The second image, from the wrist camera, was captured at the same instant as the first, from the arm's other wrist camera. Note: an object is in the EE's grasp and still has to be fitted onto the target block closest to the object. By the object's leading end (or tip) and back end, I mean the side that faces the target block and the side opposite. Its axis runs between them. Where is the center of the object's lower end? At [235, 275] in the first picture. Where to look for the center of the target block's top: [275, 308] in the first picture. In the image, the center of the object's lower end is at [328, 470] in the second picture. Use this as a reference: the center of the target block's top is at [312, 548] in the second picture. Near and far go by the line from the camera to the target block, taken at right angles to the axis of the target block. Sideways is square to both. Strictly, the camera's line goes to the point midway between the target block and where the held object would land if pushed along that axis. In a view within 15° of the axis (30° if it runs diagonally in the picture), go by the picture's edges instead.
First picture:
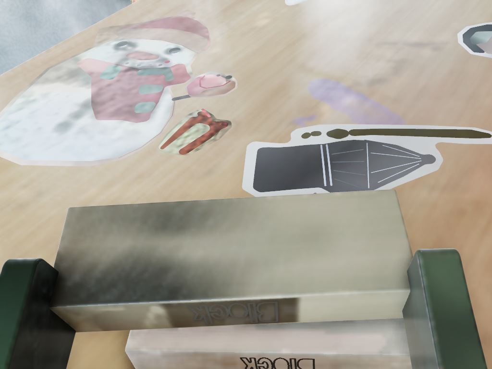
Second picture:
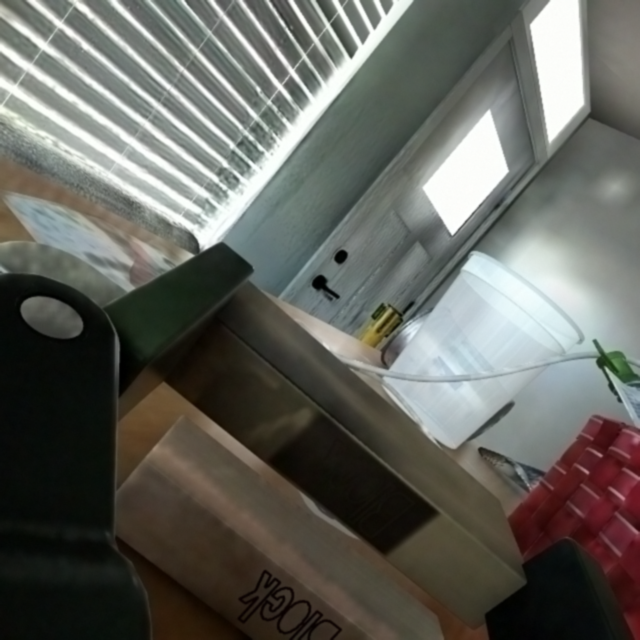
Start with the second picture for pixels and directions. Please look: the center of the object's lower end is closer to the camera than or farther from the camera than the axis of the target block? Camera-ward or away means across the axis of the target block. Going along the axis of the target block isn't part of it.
closer

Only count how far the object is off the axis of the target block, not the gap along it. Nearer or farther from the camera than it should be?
nearer

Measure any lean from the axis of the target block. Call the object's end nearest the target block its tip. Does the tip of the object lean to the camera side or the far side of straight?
It leans to the far side, by 8°.

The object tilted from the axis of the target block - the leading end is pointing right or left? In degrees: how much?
left, 6°

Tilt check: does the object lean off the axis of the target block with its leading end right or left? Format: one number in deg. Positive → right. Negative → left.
-6

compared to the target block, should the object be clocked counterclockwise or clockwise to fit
clockwise

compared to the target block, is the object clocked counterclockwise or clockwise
counterclockwise
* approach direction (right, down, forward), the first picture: [0.11, 0.72, 0.68]
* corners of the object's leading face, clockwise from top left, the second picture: [198, 324], [451, 537], [473, 633], [152, 374]
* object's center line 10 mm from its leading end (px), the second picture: [364, 438]
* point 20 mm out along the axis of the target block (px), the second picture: [377, 477]
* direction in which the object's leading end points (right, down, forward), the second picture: [-0.67, 0.69, 0.28]
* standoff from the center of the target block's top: 0.015 m
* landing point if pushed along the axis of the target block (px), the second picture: [279, 524]
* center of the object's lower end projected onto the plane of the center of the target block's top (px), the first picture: [242, 310]

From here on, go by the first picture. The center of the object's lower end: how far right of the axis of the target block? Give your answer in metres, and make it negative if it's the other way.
-0.008

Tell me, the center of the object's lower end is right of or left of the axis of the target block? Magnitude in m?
left, 0.008 m
